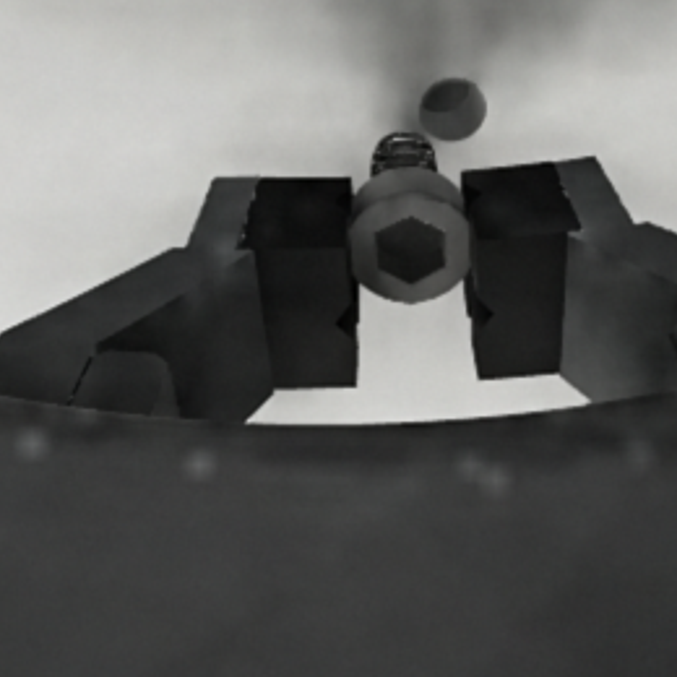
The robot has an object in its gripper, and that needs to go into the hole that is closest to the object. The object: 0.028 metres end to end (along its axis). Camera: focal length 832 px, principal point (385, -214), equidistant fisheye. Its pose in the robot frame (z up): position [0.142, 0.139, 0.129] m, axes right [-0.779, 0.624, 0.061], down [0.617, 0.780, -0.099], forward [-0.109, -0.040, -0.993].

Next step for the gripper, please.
Tilt the object's back end 3 deg right, pivoting on its leading end. Shift the object 8.5 mm right and 2.7 mm towards the camera. Then slide it straight in.
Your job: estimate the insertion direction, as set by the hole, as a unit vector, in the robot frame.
[0.00, 0.00, -1.00]
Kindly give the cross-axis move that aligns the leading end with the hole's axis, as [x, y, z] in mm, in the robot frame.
[-8.9, 0.3, 0.0]
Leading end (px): (403, 159)
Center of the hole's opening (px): (453, 109)
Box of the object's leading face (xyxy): [370, 129, 435, 188]
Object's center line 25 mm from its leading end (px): (409, 237)
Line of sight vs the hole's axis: 18 deg
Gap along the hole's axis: 4.3 mm
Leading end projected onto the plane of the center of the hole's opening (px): (400, 148)
